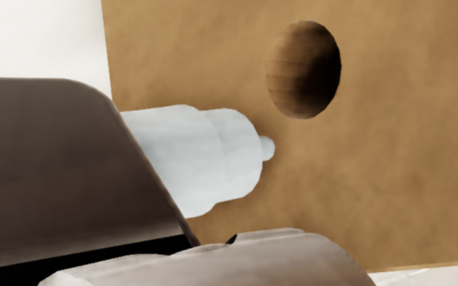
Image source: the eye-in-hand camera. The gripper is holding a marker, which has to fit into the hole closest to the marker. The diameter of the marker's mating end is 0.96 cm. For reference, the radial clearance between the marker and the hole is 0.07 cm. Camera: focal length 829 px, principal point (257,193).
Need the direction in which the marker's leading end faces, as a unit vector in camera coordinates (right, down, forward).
[0.68, -0.15, 0.72]

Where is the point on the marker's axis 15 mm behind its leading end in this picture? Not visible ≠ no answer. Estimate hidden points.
(169,163)

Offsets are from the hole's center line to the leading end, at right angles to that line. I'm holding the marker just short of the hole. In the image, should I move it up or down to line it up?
up

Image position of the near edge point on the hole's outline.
(341,70)

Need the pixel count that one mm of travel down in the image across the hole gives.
9.1

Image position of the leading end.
(270,147)

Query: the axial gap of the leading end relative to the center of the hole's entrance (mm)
2 mm

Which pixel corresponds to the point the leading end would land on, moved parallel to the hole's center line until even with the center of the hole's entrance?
(284,147)

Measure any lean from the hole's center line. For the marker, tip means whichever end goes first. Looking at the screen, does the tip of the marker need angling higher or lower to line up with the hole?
Lower

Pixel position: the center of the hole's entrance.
(302,70)

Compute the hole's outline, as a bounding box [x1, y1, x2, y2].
[265, 20, 341, 120]

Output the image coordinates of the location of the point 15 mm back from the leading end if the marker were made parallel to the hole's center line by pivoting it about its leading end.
(167,146)

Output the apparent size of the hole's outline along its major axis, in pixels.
100 px

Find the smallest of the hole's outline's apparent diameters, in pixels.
75 px

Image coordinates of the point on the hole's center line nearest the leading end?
(288,68)
